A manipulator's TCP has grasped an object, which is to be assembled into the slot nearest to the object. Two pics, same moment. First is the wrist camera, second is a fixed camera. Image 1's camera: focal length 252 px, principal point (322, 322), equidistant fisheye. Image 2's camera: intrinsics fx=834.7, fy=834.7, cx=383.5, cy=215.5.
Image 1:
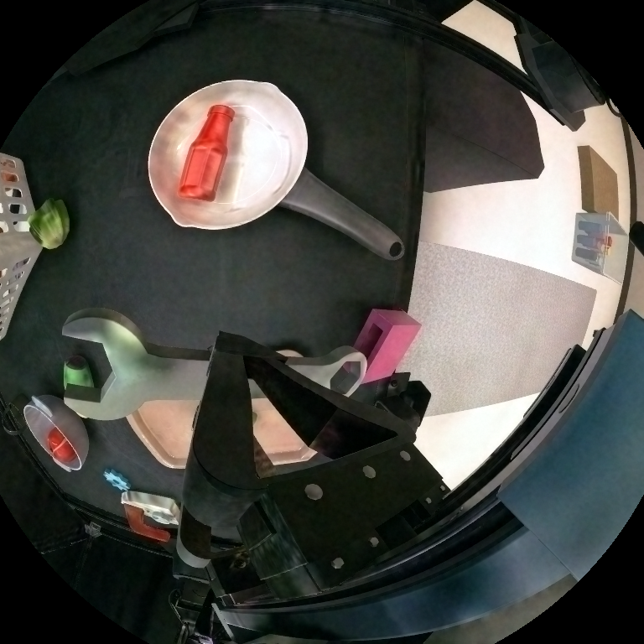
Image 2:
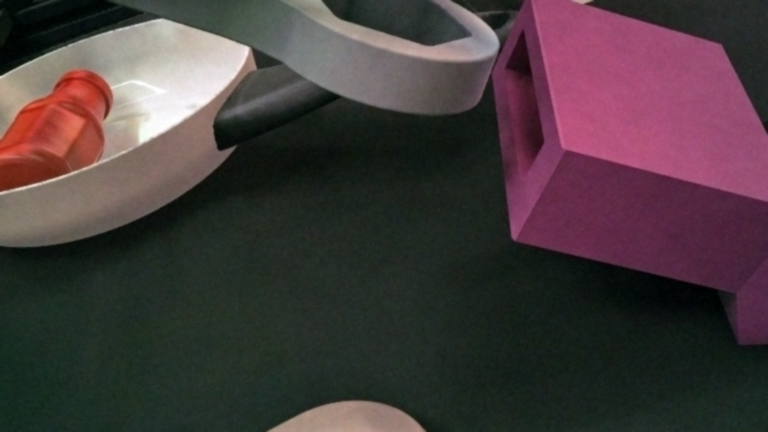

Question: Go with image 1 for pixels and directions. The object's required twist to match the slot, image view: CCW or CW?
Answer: CW
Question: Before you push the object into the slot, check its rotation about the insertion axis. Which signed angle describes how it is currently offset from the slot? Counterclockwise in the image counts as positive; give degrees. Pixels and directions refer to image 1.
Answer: +11°
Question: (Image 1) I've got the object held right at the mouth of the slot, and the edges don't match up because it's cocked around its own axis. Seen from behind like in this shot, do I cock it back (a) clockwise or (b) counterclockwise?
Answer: a
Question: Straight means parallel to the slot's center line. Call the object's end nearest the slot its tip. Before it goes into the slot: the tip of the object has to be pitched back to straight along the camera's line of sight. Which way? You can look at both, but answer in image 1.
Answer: Toward the lens
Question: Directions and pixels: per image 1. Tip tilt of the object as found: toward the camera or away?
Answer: As found, the tip is tilted 4° away from the camera.
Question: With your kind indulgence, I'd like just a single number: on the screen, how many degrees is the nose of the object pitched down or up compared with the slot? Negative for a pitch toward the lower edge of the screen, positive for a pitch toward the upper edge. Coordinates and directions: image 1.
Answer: -6°
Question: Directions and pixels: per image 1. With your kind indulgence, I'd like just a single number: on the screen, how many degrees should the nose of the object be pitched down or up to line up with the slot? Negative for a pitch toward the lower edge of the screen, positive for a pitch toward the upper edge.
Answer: +6°
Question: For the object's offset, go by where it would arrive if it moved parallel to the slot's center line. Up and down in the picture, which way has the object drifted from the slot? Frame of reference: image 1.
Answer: Down
